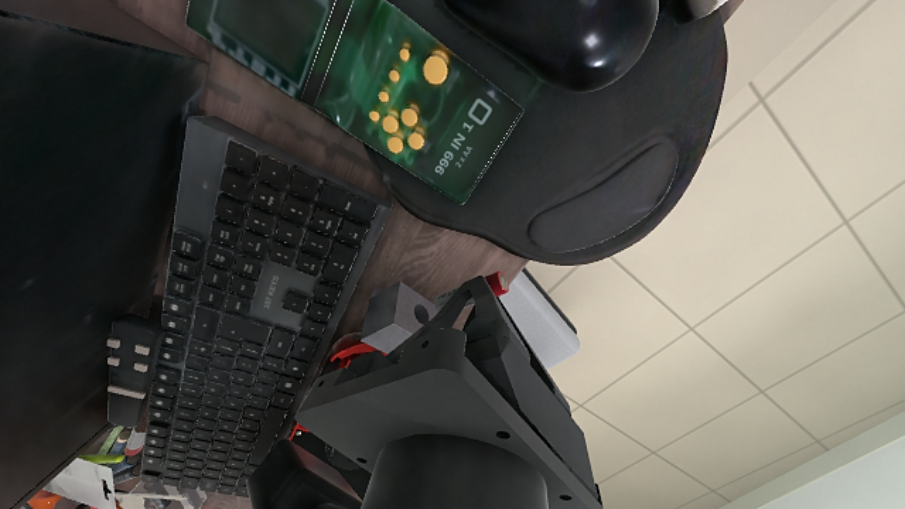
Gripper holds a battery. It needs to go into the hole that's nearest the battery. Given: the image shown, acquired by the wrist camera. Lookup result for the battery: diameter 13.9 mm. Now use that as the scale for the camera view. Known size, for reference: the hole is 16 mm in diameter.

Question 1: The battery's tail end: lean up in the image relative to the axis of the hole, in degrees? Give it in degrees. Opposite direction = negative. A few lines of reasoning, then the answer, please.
Leading end at [440, 305]
50 mm back along its center line: [505, 280]
If it were straight, that would be at [502, 274]
The difference has a component of 7.1 px down in the image
At about 1.68 px/mm, that's 7.1 / 1.68 = 4.2 mm
Its tail end leans asin(4.2 / 50) = 5° that way, so its leading end points up in the image
Answer: -5

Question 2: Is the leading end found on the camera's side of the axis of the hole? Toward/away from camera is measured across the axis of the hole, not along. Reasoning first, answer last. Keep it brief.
Leading end at [440, 305], hole at [421, 314]
Gap along the axis ≈ 23.1 mm
Pushed straight in, it lands at [415, 317]
Its miss has a component of 6.9 px towards the camera
Scale that way ≈ 0.85 px/mm
Offset = 6.9 / 0.85 = 8.1 mm
Answer: Yes

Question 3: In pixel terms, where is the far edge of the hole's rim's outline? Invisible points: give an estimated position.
[427, 311]

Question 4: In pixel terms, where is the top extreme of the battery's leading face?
[436, 296]

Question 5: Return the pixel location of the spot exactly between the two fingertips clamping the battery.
[480, 288]

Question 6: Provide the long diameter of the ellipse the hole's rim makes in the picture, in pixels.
22

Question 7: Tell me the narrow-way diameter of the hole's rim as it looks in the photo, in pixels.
13

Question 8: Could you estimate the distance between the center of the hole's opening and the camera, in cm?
21.9 cm

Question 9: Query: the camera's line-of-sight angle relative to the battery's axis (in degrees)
57
